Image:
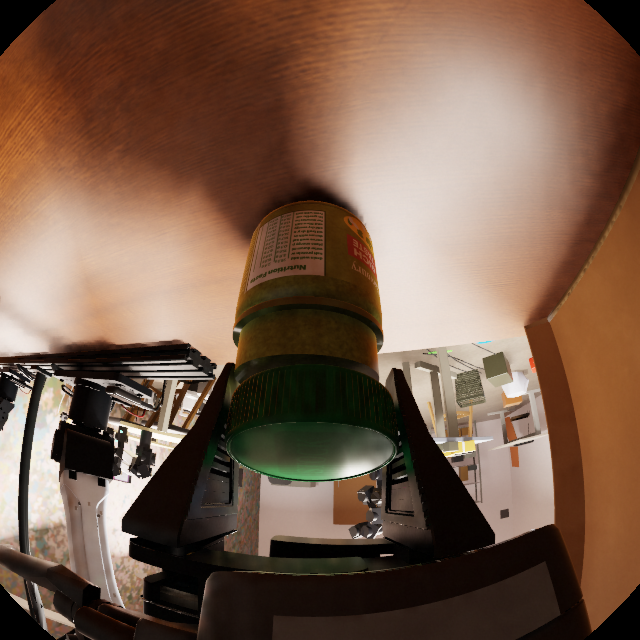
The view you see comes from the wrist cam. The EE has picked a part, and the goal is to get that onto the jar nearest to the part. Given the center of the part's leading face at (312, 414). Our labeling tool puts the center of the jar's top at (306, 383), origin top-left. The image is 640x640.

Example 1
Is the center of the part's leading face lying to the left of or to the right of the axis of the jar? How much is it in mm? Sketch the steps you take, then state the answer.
Leading end at (312, 414), jar at (306, 383)
Gap along the axis ≈ 12.0 mm
Pushed straight on, it lands at (312, 387)
Its miss has a component of 6.2 px to the right
Scale that way ≈ 2.39 px/mm
Offset = 6.2 / 2.39 = 2.6 mm
=> right, 2.6 mm

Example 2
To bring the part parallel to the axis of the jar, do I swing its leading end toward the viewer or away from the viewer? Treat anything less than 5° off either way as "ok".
toward

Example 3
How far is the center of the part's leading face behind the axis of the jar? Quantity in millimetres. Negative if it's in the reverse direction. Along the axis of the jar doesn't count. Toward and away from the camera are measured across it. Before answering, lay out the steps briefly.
Leading end at (312, 414), jar at (306, 383)
Gap along the axis ≈ 12.0 mm
Pushed straight on, it lands at (312, 387)
Its miss has a component of 3.3 px away from the viewer
Scale that way ≈ 0.71 px/mm
Offset = 3.3 / 0.71 = 4.6 mm
=> 4.6
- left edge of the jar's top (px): (235, 379)
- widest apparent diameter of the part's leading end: 162 px
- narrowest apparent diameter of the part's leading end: 82 px
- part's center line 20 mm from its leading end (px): (311, 459)
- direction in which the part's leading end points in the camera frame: [0.00, -0.67, 0.75]
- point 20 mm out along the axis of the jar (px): (305, 431)
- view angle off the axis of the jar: 72°
